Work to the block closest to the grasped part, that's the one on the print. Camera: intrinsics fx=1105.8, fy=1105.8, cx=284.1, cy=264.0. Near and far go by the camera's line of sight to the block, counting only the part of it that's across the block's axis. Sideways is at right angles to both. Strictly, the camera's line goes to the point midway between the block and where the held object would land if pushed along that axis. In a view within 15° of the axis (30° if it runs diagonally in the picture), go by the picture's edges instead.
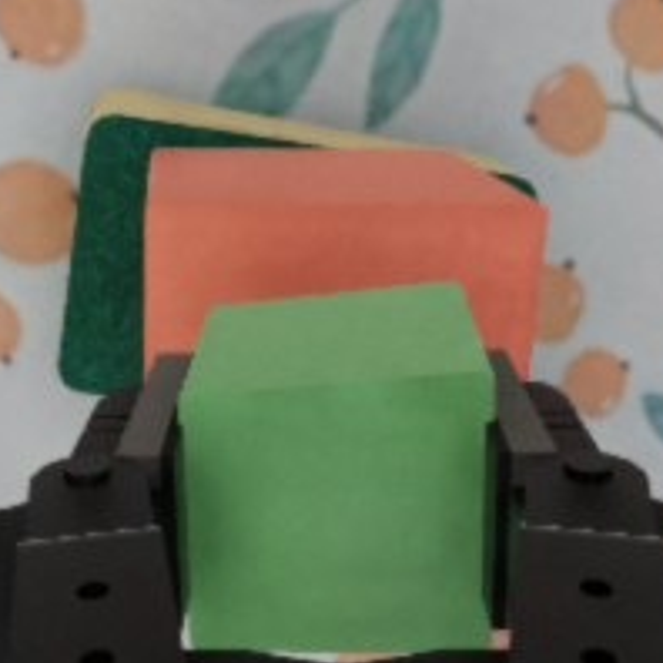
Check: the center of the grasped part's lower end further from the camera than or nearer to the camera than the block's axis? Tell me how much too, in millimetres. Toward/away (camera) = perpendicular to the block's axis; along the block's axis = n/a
Nearer, 11 mm
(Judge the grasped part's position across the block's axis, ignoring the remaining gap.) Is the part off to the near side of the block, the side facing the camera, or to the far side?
near
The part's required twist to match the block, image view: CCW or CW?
CW
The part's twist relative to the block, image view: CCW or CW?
CCW
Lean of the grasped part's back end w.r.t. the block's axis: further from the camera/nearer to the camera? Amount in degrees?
Nearer, 3°
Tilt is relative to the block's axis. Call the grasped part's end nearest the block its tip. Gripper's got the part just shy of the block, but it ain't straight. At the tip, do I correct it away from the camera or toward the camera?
Toward
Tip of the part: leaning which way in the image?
Right
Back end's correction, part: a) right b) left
a
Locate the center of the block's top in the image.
(341, 400)
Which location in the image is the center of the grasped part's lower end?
(335, 401)
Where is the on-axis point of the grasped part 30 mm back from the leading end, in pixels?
(340, 485)
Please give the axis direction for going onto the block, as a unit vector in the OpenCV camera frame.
[-0.10, -0.25, 0.96]
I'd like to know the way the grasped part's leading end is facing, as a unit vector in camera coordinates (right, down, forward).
[0.02, -0.23, 0.97]
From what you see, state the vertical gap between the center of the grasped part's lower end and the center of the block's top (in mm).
25 mm
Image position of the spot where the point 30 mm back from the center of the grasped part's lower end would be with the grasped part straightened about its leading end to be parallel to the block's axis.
(370, 488)
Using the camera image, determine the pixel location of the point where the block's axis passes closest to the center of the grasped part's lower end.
(365, 459)
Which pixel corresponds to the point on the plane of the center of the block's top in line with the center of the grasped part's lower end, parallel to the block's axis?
(314, 349)
